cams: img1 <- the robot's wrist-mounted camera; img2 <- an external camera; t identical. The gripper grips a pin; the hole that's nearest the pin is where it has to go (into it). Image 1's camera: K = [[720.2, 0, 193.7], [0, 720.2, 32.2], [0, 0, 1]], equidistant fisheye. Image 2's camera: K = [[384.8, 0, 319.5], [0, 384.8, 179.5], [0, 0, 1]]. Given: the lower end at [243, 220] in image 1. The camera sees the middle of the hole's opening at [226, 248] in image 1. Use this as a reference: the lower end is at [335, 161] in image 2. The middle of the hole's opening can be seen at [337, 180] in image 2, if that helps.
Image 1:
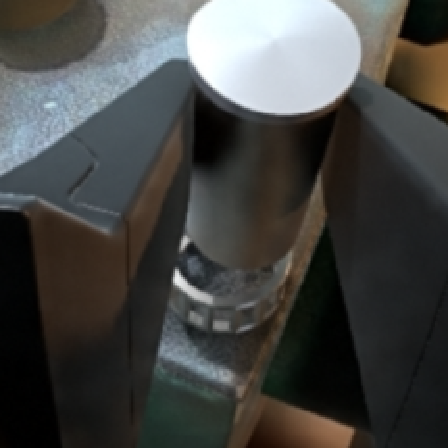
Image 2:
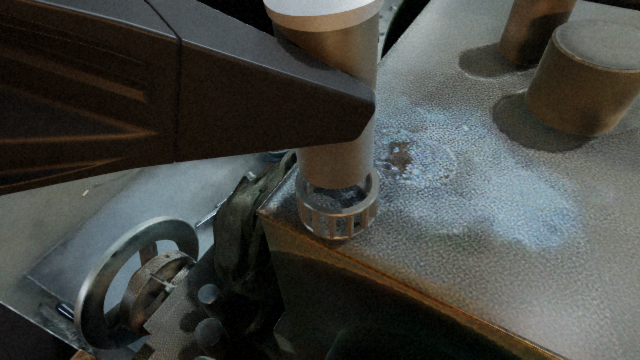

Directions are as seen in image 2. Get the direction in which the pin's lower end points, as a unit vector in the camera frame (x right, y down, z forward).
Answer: [0.08, 0.63, 0.77]
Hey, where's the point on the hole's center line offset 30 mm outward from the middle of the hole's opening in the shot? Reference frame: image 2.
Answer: [337, 97]
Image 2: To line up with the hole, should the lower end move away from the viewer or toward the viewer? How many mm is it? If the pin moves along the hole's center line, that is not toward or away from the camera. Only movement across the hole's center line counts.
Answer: 2.5 mm away
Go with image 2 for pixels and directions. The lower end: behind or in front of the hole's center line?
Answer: In front
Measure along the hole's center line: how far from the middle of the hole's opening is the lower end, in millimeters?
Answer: 10.9 mm
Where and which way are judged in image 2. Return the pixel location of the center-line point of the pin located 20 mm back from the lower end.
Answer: [331, 101]
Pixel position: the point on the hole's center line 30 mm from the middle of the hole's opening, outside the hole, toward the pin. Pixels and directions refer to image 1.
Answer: [235, 154]
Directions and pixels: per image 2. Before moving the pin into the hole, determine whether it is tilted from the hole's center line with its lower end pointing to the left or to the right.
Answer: Right
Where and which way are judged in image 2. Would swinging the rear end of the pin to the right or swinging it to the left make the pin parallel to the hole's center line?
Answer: Right
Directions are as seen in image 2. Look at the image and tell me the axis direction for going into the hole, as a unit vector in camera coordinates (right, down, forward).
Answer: [0.04, 0.65, 0.76]
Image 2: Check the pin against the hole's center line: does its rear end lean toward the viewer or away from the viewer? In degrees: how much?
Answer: 1° toward
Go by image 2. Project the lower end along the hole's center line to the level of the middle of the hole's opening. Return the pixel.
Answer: [335, 187]
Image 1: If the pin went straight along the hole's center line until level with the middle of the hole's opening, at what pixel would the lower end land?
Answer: [239, 249]
